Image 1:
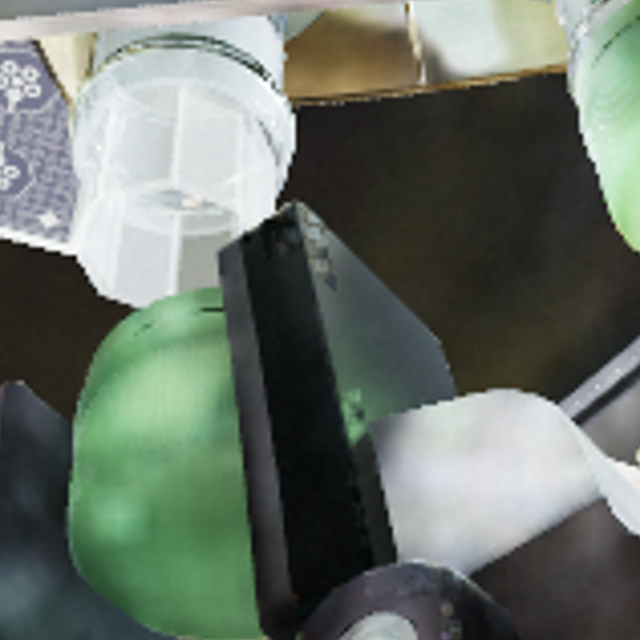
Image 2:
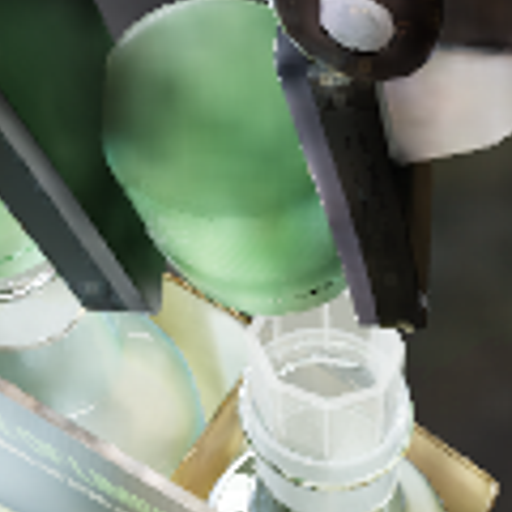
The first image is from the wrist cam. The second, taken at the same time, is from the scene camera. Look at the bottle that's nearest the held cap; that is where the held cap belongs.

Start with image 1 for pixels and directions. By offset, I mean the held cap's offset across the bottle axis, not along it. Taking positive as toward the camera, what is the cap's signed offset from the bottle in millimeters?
+2.1 mm
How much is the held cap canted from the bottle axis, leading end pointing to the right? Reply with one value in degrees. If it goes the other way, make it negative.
-2
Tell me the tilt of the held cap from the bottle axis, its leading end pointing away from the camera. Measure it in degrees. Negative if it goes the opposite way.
14
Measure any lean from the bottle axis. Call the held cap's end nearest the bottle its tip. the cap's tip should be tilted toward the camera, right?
yes
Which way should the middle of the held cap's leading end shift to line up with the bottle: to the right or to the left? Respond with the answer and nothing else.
left
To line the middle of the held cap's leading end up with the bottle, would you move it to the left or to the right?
left
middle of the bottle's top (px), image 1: (171, 251)
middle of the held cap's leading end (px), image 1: (227, 398)
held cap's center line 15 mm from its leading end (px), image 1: (230, 519)
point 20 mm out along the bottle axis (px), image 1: (158, 412)
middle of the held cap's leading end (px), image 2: (272, 217)
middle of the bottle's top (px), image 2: (326, 342)
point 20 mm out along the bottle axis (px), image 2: (323, 240)
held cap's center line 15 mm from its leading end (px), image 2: (233, 128)
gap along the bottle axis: 19.5 mm
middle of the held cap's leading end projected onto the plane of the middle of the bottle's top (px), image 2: (281, 320)
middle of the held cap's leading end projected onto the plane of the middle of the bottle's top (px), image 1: (232, 241)
